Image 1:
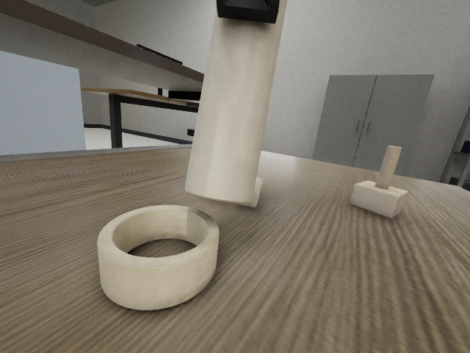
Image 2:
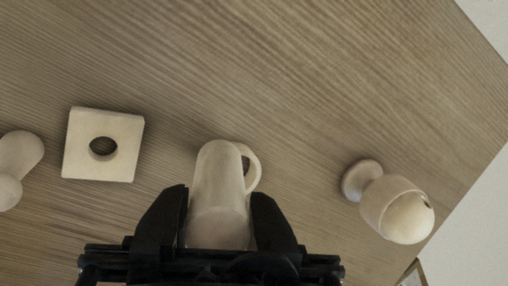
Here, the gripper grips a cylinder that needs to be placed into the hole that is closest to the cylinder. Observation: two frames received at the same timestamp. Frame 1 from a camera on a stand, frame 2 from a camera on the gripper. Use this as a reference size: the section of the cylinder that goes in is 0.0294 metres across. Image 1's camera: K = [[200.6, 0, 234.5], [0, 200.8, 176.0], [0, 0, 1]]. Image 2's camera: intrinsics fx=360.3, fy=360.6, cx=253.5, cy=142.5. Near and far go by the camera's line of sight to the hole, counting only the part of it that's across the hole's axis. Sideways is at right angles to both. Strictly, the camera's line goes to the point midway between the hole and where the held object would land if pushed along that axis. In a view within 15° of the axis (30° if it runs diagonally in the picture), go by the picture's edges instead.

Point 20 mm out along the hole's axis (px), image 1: (164,175)
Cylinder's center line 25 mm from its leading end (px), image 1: (228,139)
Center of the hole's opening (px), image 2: (235,175)
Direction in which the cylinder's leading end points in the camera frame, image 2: [-0.08, -0.33, 0.94]
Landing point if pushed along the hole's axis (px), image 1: (216,214)
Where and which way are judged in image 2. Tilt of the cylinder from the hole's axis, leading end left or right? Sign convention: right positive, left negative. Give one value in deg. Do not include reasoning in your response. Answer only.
11
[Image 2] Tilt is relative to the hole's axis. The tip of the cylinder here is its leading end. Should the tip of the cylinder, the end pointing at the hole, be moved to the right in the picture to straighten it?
No
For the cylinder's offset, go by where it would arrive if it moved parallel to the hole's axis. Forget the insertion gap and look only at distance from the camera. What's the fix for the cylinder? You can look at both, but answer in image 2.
Move it away from the camera.
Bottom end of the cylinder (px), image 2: (219,159)
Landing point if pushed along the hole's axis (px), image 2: (216,154)
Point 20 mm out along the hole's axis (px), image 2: (243,189)
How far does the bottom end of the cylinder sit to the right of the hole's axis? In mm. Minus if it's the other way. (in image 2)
-3.7
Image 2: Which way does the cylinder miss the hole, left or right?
left
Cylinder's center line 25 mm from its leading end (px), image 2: (219,174)
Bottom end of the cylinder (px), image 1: (218,196)
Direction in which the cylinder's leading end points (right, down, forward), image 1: [-0.17, 0.99, 0.01]
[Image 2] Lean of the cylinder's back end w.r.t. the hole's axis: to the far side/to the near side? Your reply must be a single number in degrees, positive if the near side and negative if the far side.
11
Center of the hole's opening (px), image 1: (164,227)
